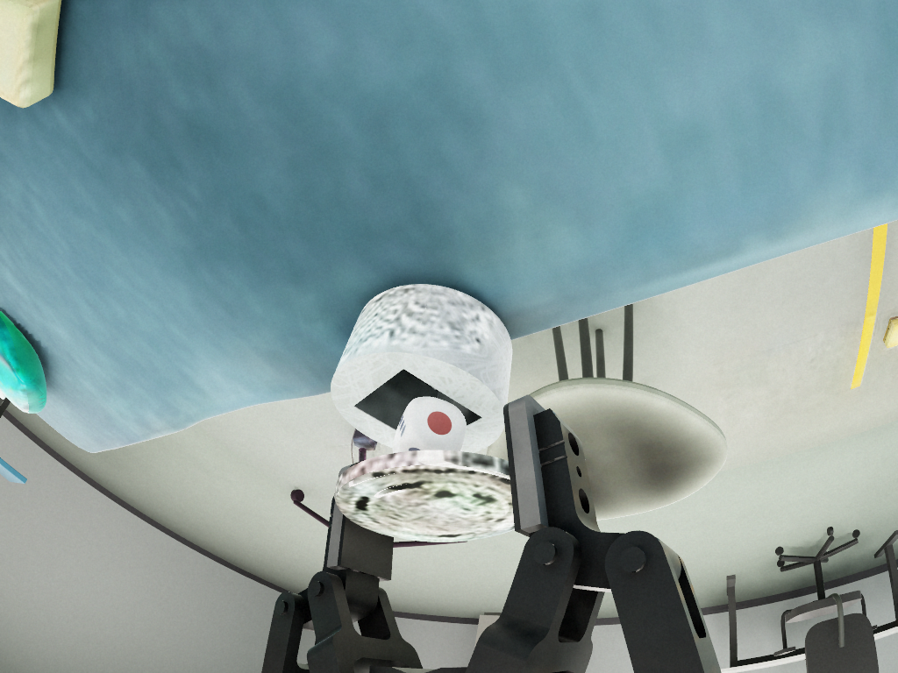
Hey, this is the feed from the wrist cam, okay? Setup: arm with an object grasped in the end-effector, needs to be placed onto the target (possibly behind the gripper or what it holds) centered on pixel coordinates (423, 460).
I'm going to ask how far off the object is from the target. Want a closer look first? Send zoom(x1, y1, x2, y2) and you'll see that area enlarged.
zoom(280, 330, 560, 610)
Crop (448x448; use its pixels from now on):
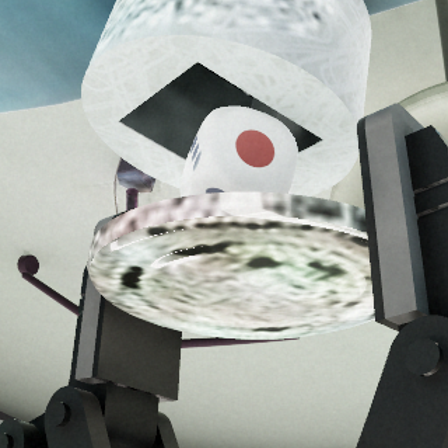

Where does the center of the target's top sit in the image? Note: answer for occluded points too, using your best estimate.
(228, 208)

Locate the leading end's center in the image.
(253, 271)

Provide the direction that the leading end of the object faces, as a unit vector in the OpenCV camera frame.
[0.00, -0.72, 0.69]

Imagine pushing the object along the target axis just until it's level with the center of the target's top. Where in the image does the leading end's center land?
(262, 228)

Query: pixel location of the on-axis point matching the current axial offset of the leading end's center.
(218, 252)

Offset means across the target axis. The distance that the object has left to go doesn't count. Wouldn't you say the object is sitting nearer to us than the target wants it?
No

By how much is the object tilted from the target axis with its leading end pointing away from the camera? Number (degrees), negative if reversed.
1.4

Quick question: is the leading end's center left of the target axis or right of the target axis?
right

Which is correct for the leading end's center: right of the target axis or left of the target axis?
right

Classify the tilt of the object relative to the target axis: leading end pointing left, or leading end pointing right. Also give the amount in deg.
left, 9.3°

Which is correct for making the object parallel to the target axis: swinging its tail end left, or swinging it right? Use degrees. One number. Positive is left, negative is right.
9.3
